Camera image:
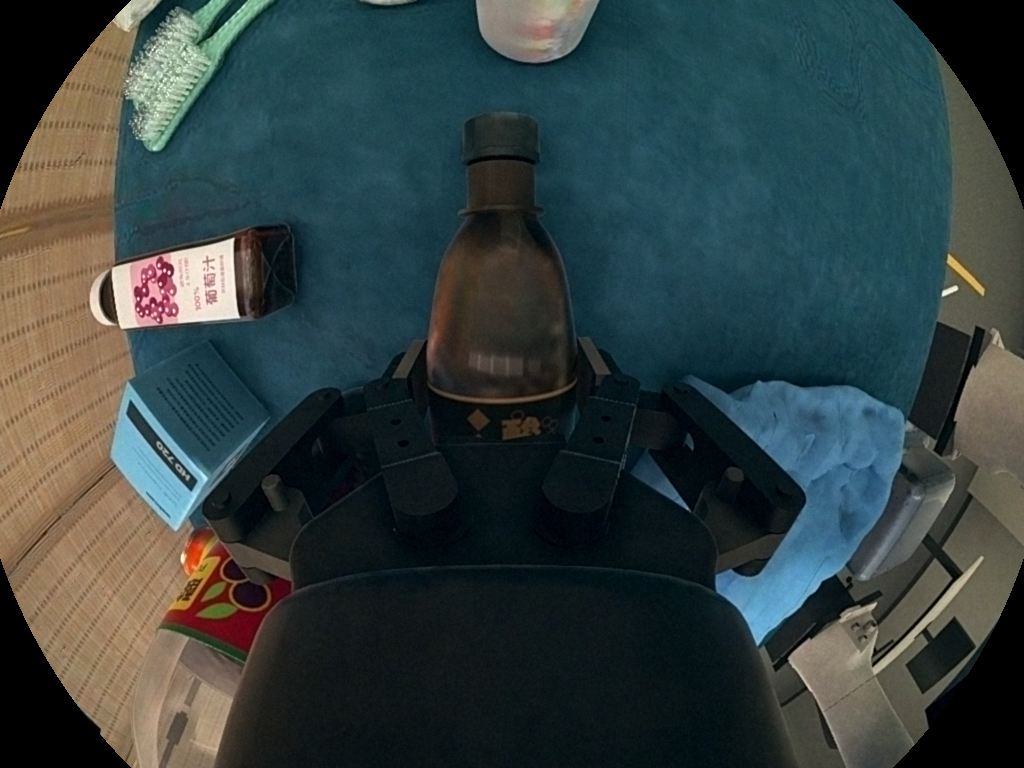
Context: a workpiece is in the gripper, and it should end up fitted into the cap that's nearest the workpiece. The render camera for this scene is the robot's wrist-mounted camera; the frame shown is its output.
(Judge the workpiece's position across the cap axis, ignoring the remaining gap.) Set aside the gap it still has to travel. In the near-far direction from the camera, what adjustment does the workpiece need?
Move it farther from the camera.
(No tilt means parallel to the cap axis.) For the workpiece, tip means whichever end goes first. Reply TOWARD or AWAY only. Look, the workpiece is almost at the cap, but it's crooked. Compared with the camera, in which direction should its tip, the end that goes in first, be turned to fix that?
TOWARD
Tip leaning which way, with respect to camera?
Away from the camera.
